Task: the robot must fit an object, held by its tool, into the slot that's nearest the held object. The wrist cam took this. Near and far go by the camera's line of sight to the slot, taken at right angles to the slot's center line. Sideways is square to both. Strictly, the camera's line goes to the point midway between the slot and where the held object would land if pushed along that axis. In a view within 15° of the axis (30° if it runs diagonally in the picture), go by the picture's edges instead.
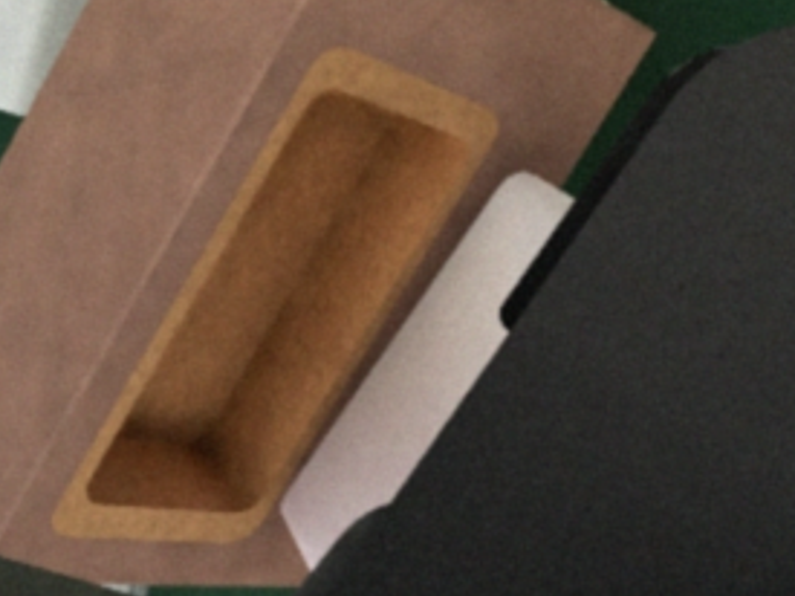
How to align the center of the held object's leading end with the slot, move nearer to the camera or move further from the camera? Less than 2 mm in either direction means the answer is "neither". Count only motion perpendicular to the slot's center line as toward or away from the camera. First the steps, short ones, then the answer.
Leading end at (466, 376), slot at (283, 317)
Gap along the axis ≈ 5.2 mm
Pushed straight in, it lands at (442, 353)
Its miss has a component of 135.9 px further from the camera
Scale that way ≈ 5.13 px/mm
Offset = 135.9 / 5.13 = 26.5 mm
=> Nearer

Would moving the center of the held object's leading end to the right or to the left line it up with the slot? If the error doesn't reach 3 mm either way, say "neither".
Left

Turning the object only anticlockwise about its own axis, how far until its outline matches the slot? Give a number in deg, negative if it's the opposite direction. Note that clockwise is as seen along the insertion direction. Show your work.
Across its leading end, its midline runs from (350, 540) to (586, 205)
Matched to the slot, that would run from (361, 543) to (576, 200)
So it's rolled about 4° clockwise
=> 4

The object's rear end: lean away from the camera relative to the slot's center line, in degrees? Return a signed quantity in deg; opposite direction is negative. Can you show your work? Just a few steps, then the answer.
Leading end at (466, 376)
10 mm back along its center line: (498, 418)
If it were straight, that would be at (513, 422)
The difference has a component of 11.2 px nearer to the camera
At about 4.37 px/mm, that's 11.2 / 4.37 = 2.6 mm
Its rear end leans asin(2.6 / 10) = 15° that way, so its leading end points further from the camera
=> -15

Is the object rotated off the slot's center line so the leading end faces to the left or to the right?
Right

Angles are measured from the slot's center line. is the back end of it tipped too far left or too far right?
left

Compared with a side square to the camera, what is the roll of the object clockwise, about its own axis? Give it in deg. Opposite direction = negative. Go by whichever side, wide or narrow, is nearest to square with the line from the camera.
-22
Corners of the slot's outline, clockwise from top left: (320, 81), (477, 145), (253, 514), (75, 503)
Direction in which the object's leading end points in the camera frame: [-0.45, -0.44, 0.78]
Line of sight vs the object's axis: 40 degrees
